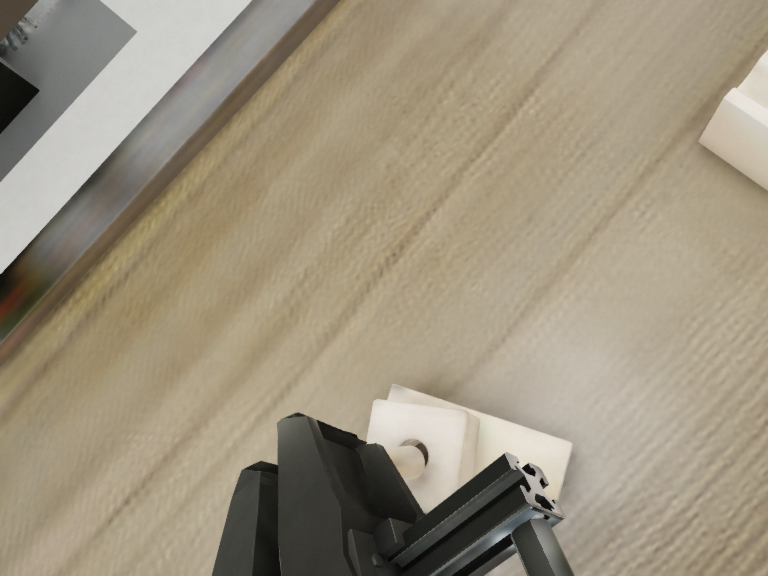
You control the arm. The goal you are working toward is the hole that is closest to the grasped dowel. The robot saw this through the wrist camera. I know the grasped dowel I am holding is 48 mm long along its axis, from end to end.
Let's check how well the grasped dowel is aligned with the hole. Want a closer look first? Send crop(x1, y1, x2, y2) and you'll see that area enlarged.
crop(370, 410, 470, 510)
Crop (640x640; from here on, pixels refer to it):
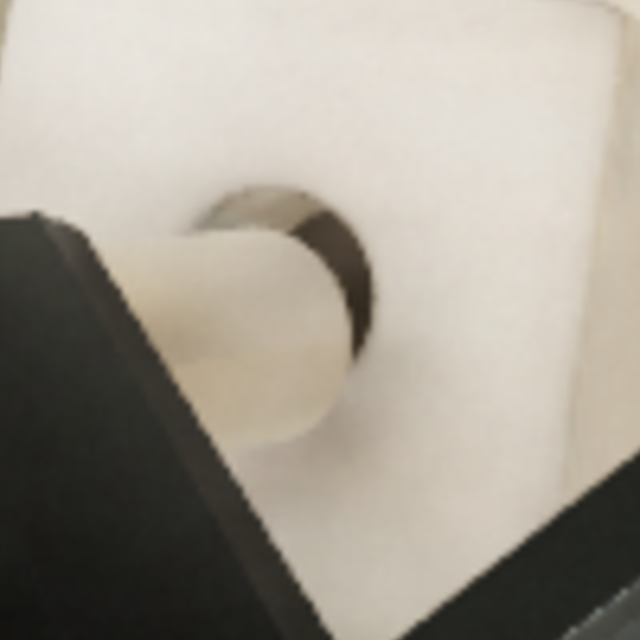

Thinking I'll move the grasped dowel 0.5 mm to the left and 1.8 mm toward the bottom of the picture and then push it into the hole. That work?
No. That move goes the wrong way. Tilt the grasped dowel's back end 17.5 degrees to the right and 5.3 degrees toward the top of the picture, pivoting on its leading end. Move the grasped dowel 0.5 mm to the left and 1.8 mm toward the top of the picture. Then push it straight in.
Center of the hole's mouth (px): x=270, y=294
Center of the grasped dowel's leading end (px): x=265, y=334
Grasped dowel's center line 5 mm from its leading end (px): x=206, y=343
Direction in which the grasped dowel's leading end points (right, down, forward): [0.55, 0.14, 0.83]
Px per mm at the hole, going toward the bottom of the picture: 22.7

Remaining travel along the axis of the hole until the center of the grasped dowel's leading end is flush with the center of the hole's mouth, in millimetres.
Can't tell exactly from nearly end-on: about 0 to 16 mm. A side view would help.
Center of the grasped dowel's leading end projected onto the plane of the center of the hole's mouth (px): x=281, y=335
